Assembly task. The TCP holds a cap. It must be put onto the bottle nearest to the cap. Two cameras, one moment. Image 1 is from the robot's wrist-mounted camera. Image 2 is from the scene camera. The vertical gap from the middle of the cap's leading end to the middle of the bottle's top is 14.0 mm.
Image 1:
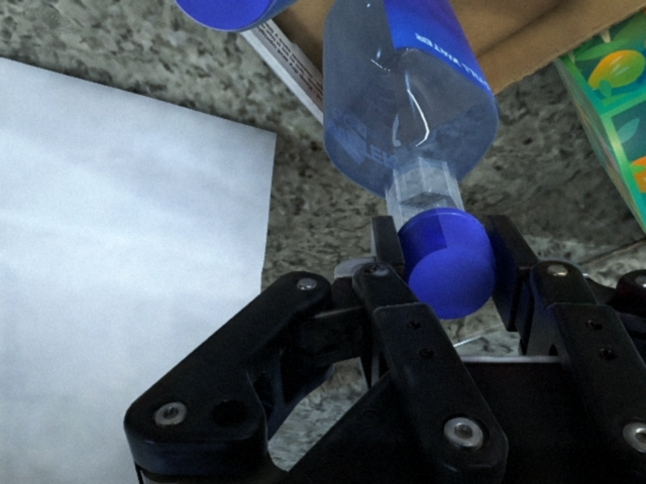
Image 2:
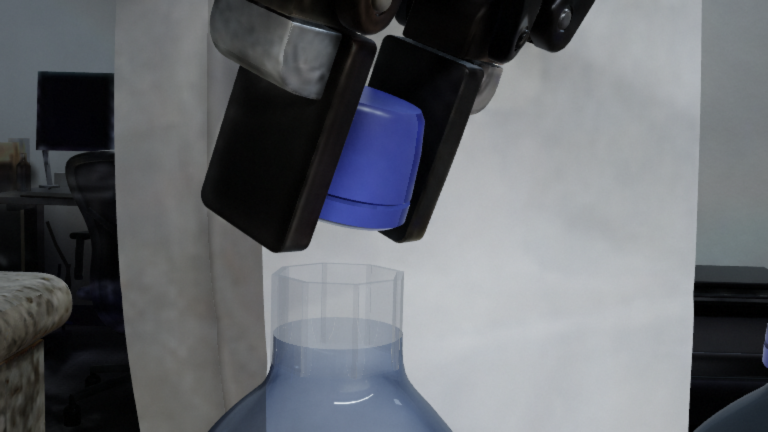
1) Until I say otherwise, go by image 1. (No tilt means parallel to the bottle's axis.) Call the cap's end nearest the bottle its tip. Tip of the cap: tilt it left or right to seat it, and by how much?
Right by 3.4°

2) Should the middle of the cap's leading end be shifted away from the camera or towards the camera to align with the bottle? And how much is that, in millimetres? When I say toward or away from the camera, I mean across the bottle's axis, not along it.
3 mm towards

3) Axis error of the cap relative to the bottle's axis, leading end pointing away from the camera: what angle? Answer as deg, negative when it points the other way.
+18.2
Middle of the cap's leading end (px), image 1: (439, 249)
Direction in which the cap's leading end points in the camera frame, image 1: [0.05, -0.47, 0.88]
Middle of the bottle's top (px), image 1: (426, 216)
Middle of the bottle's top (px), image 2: (339, 272)
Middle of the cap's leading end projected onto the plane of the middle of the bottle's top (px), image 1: (433, 220)
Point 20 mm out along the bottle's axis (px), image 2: (342, 168)
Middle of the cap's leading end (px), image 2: (324, 200)
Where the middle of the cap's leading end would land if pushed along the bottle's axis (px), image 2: (322, 273)
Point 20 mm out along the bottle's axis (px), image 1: (434, 259)

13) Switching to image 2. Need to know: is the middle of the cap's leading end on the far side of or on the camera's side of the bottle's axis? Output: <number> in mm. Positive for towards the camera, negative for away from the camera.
+1

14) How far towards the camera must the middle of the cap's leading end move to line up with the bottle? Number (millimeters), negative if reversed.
-1
